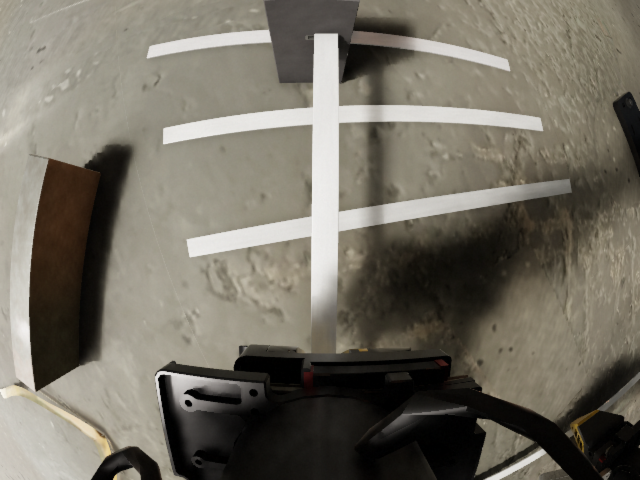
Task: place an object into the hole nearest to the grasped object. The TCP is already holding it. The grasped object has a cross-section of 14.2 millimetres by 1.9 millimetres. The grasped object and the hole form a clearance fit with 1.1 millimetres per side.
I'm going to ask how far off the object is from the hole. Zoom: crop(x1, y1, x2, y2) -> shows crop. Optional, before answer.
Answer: crop(280, 10, 380, 110)
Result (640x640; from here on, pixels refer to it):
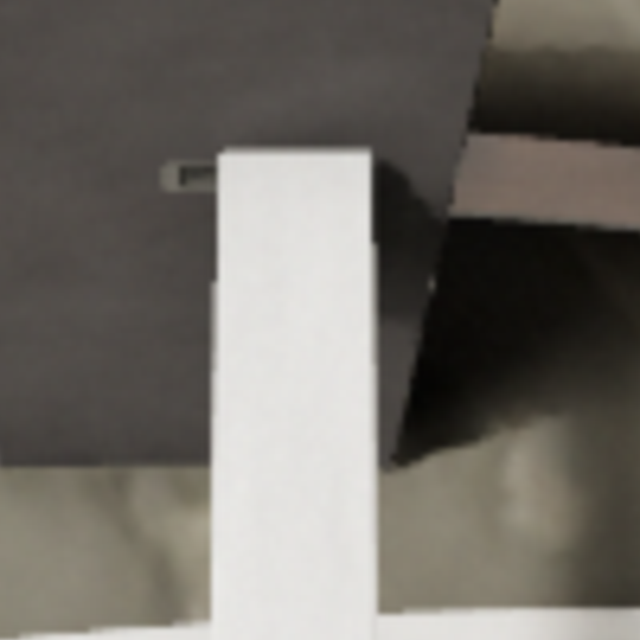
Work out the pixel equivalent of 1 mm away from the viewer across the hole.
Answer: 5.9
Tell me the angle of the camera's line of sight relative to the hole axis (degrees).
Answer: 53°
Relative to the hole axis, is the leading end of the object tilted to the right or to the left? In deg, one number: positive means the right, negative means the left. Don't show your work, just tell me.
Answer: 1
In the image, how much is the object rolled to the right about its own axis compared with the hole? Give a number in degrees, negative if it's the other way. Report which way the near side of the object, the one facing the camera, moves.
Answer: -4
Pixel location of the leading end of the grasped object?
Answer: [295, 157]
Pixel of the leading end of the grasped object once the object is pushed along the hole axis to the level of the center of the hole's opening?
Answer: [295, 152]
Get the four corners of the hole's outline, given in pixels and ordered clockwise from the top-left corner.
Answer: [180, 165], [353, 169], [349, 193], [180, 189]
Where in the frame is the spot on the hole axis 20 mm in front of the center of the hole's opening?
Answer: [266, 343]
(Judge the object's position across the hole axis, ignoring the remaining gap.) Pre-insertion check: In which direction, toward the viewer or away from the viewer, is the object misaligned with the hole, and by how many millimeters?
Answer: Toward the viewer, 4.4 mm
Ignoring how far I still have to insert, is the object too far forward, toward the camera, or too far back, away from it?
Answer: It's too far forward.
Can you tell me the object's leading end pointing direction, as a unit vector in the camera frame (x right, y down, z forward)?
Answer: [0.01, -1.00, -0.08]
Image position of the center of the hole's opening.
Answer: [265, 178]
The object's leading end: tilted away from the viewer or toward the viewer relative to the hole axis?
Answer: Toward
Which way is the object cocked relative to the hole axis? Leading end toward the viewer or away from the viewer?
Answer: Toward
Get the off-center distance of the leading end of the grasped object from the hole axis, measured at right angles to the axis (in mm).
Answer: 5.2 mm
